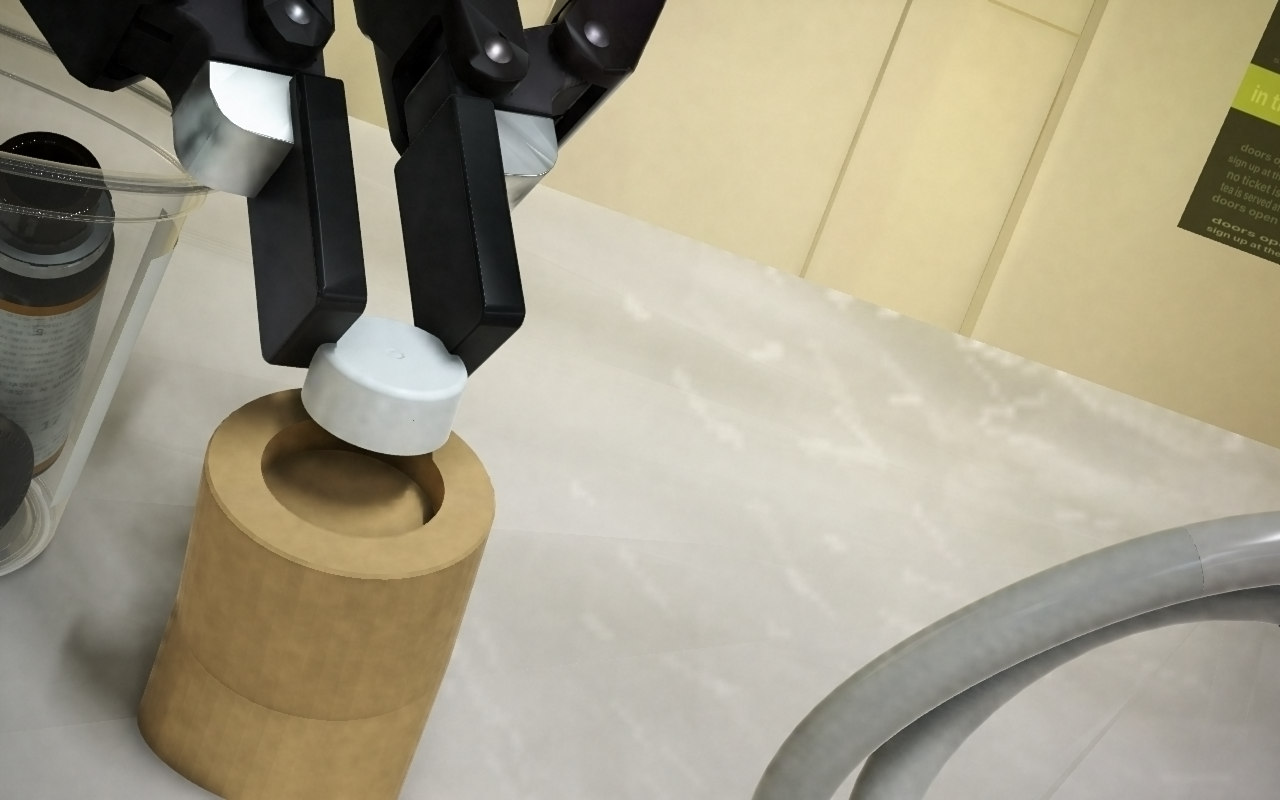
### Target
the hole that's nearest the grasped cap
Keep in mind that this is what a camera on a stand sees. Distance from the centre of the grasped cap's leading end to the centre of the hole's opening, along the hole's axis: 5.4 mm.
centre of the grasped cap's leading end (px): (376, 412)
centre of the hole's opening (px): (353, 475)
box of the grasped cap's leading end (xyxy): [300, 370, 449, 455]
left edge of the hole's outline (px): (262, 453)
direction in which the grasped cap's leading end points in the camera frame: [-0.34, 0.83, 0.44]
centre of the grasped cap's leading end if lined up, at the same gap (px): (361, 445)
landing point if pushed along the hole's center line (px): (368, 441)

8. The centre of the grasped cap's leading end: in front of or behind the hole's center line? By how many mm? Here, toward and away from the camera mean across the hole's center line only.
behind, 8 mm

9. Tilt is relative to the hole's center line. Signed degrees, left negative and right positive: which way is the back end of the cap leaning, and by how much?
+3°

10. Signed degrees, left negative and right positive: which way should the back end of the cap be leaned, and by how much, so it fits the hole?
-3°

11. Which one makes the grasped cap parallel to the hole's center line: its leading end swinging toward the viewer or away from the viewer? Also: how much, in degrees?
away, 7°
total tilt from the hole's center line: 8°
